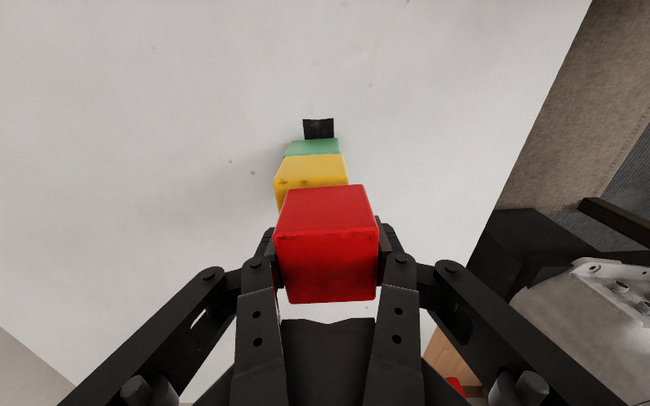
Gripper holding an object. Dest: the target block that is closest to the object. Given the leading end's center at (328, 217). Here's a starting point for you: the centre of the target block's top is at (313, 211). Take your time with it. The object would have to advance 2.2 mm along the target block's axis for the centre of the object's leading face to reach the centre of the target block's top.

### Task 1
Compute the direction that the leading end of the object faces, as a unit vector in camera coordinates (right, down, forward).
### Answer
[0.01, -0.50, 0.86]
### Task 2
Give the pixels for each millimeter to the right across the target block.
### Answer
1.5
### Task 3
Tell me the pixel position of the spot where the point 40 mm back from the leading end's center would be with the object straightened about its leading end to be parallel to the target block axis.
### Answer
(329, 262)
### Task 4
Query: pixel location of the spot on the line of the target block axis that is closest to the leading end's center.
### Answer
(312, 213)
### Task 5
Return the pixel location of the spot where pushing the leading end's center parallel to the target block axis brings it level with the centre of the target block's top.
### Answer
(328, 215)
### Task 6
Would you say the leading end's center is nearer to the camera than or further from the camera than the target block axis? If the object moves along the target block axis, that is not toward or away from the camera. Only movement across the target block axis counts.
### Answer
Further
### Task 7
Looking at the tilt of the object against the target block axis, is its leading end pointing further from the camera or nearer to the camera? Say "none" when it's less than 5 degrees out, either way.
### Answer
none
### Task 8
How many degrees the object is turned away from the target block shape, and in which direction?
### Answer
2° counterclockwise
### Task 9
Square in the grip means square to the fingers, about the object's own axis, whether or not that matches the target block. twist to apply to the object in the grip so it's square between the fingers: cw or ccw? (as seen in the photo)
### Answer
cw
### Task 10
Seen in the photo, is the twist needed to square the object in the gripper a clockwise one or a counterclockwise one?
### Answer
It's a clockwise twist.
